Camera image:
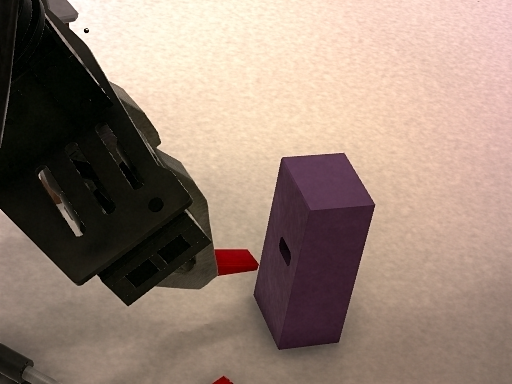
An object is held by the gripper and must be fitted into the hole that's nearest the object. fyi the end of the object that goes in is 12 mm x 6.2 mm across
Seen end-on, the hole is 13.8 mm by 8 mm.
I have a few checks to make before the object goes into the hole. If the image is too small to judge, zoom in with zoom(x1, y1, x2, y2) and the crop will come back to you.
zoom(190, 190, 320, 320)
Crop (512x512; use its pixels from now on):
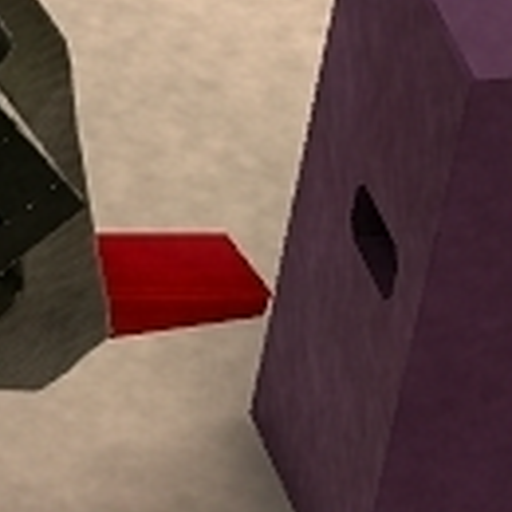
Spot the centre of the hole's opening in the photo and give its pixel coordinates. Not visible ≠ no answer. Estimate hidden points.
(374, 242)
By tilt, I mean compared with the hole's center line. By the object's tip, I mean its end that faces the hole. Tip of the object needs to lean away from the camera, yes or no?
No
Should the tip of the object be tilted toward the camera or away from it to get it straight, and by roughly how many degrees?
Toward the camera, 16°
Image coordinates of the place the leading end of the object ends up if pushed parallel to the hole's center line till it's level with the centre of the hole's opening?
(354, 264)
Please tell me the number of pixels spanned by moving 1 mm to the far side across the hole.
3.2
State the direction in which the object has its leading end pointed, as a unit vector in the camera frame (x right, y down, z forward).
[0.82, -0.03, 0.58]
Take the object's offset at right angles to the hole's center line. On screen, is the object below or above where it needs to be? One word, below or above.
below
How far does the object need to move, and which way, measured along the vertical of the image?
2.3 mm toward the top
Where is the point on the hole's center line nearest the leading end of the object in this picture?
(268, 252)
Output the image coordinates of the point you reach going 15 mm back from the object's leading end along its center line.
(137, 283)
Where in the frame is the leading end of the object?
(249, 274)
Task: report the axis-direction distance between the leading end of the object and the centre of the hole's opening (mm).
12.4 mm
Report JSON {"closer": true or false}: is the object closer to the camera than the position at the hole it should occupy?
{"closer": false}
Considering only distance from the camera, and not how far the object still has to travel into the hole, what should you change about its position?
Move it closer to the camera
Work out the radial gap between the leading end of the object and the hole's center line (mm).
7.3 mm
